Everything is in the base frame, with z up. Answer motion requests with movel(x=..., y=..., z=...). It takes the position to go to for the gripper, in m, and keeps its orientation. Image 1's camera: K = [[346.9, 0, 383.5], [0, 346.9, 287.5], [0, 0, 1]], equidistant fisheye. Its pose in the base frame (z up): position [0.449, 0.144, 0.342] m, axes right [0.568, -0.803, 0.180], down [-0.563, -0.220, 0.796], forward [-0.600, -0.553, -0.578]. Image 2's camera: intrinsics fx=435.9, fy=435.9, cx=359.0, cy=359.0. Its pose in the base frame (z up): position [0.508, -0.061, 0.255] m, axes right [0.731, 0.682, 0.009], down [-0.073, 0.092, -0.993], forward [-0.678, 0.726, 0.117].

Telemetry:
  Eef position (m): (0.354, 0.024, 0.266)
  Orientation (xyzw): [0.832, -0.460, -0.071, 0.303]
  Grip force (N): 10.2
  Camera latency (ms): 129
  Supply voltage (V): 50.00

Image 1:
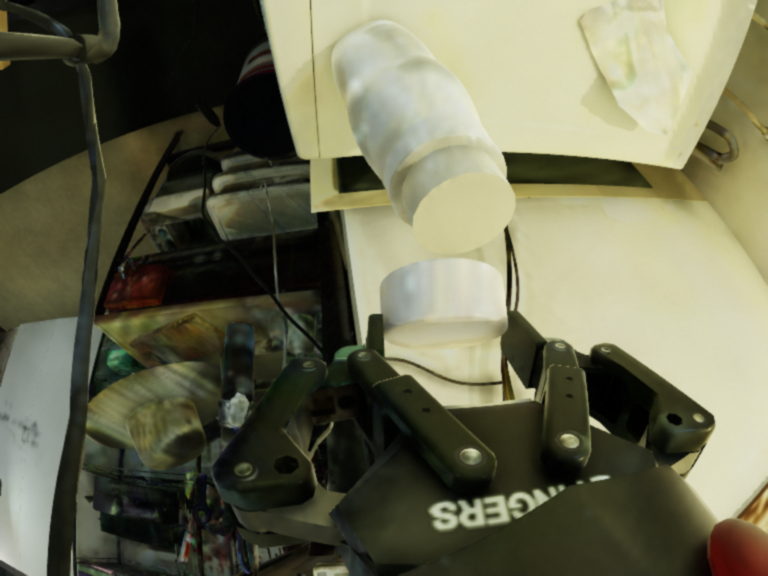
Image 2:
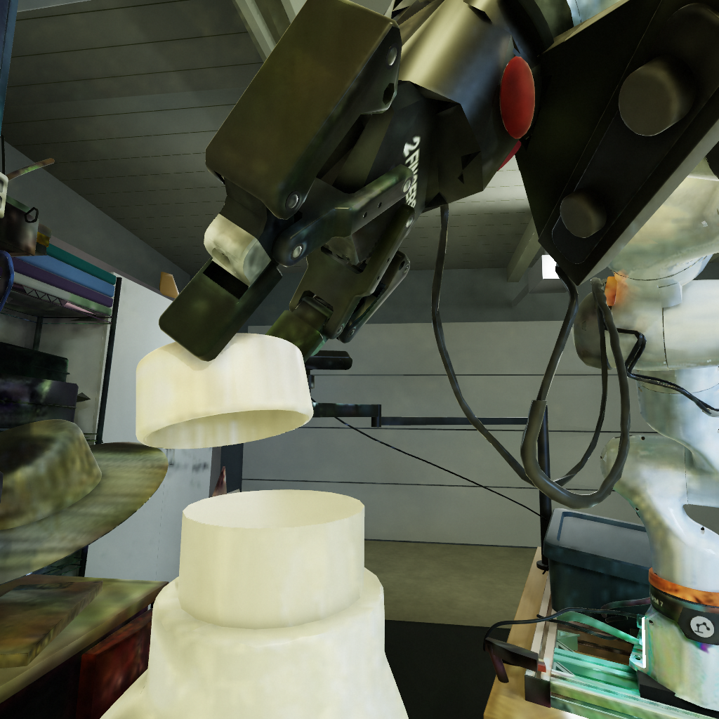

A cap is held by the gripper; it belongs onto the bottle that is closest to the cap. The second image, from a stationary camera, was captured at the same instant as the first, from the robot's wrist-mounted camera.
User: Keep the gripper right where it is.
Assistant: movel(x=0.354, y=0.024, z=0.266)
